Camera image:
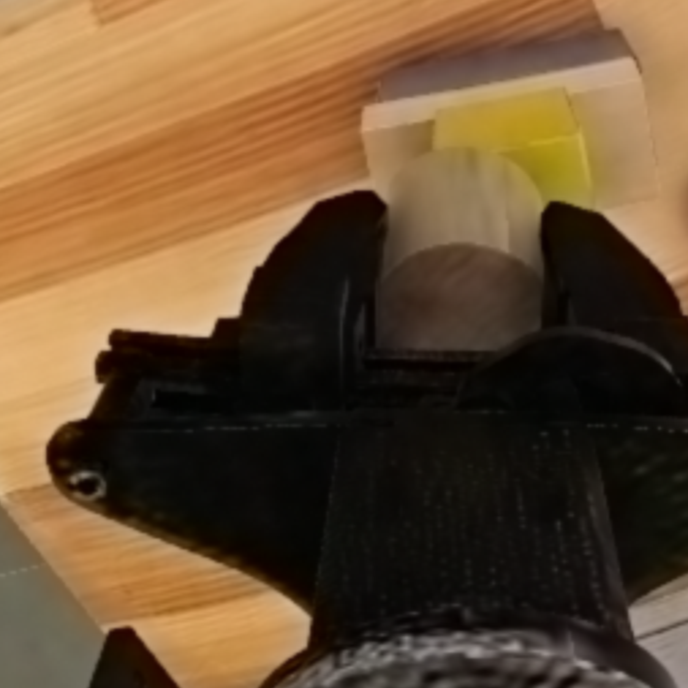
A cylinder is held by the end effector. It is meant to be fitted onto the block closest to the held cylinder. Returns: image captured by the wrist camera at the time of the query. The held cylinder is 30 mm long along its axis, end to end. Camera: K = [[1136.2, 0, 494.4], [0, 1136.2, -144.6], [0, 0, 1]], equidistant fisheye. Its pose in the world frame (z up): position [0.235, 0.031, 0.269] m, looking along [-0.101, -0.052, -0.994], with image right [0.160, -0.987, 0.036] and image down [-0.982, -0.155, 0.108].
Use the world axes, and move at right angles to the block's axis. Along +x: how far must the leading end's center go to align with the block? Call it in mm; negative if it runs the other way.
-1.5
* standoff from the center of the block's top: 5.4 mm
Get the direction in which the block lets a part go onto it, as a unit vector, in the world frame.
[0.00, 0.00, -1.00]
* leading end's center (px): (461, 214)
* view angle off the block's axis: 25 degrees
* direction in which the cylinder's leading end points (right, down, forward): [-0.03, -0.27, 0.96]
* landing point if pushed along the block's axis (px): (461, 202)
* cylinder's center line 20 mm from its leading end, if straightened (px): (462, 263)
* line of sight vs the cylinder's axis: 34 degrees
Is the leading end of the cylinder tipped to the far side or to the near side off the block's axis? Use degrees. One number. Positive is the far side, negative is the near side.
-9
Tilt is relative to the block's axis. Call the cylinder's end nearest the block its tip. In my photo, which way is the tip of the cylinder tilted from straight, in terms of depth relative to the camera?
Toward the camera
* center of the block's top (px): (521, 217)
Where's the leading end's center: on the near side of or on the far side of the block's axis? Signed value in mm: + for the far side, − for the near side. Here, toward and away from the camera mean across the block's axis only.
-4.1
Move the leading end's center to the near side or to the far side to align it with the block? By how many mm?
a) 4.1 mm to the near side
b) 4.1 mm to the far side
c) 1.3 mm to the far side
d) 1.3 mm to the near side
b
